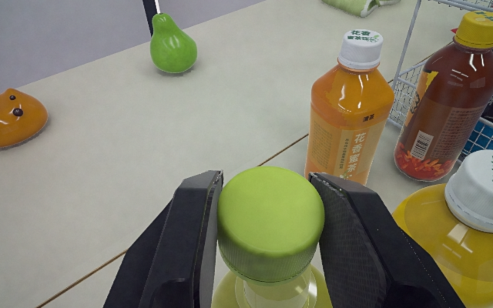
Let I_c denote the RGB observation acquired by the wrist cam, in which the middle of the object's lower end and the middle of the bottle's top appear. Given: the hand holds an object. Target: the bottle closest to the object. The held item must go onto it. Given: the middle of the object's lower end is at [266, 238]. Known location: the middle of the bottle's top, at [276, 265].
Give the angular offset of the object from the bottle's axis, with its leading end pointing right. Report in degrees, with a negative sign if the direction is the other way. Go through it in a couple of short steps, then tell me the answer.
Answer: Leading end at [266, 238]
10 mm back along its center line: [268, 220]
If it were straight, that would be at [265, 219]
The difference has a component of 3.0 px right
At about 3.54 px/mm, that's 3.0 / 3.54 = 0.8 mm
Its rear end leans asin(0.8 / 10) = 5° that way, so its leading end points left
Answer: -5

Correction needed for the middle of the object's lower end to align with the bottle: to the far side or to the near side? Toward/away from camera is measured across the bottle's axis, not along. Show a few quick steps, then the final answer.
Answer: Leading end at [266, 238], bottle at [276, 265]
Gap along the axis ≈ 20.2 mm
Pushed straight on, it lands at [266, 270]
Its miss has a component of 4.5 px to the near side
Scale that way ≈ 2.71 px/mm
Offset = 4.5 / 2.71 = 1.7 mm
Answer: Far side

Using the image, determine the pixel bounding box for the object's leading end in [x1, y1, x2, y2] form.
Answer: [217, 199, 314, 287]

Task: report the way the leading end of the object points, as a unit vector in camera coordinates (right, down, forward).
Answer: [-0.03, 0.69, 0.72]

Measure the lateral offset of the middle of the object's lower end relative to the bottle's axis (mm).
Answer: 3.8

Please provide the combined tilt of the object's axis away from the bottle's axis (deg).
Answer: 5
